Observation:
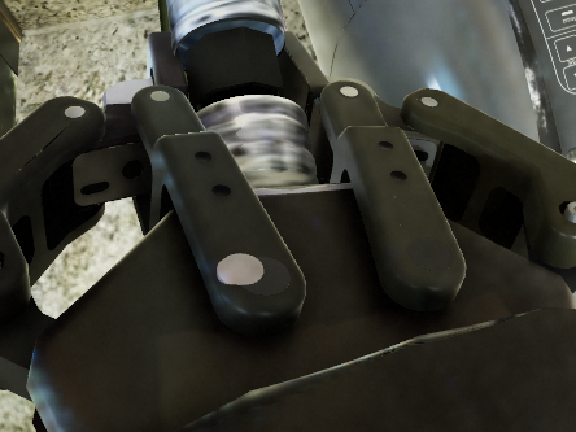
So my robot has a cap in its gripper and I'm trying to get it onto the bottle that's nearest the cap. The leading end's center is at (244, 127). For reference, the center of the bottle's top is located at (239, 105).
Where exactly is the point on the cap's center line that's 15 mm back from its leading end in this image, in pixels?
(251, 185)
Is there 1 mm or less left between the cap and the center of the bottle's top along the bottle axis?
No
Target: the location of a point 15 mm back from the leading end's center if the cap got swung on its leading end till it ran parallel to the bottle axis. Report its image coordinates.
(253, 187)
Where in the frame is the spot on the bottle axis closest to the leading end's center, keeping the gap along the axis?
(243, 130)
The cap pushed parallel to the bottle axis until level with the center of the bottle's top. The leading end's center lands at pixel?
(241, 101)
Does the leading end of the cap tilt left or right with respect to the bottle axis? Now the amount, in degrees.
Right, 1.4°
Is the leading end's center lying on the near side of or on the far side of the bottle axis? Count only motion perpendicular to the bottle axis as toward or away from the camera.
Near side
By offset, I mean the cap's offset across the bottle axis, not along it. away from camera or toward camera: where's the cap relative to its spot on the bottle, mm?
toward camera, 1.7 mm
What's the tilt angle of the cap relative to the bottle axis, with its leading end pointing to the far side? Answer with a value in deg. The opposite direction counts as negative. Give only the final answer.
6.1
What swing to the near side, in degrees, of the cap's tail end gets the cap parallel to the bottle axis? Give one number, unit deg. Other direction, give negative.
-6.1
